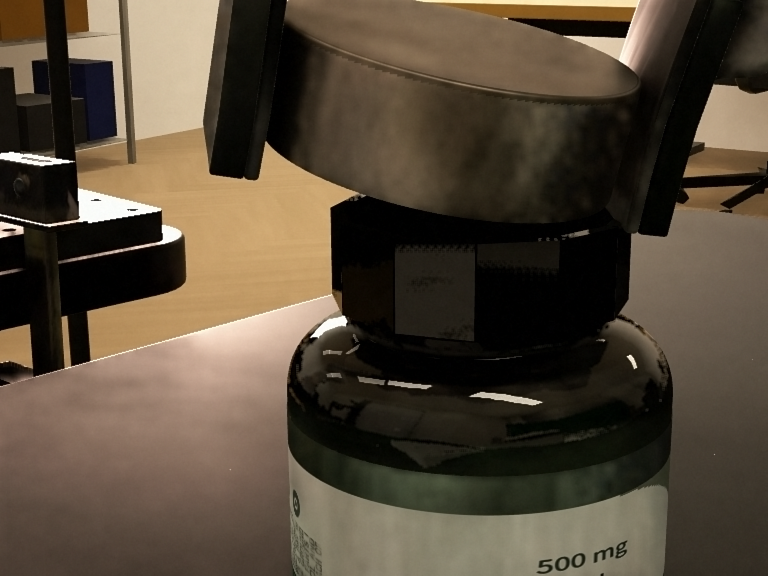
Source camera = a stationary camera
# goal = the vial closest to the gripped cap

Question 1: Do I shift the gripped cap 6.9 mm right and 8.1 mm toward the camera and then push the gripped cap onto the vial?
No. That move goes the wrong way. Tilt the gripped cap's tail end 11.8° left and 6.8° away from the camera, pivoting on its lower end. Move the gripped cap 6.9 mm right and 8.1 mm away from the camera. Then push it straight on.
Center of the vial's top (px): (479, 208)
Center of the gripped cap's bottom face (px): (436, 156)
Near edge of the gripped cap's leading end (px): (427, 212)
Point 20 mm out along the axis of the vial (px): (481, 83)
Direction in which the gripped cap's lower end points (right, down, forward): [-0.19, 0.90, 0.38]
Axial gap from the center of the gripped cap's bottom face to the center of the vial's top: 9.9 mm
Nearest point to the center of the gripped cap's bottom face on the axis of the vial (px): (480, 147)
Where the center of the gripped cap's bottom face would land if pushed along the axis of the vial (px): (435, 219)
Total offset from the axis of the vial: 10.7 mm
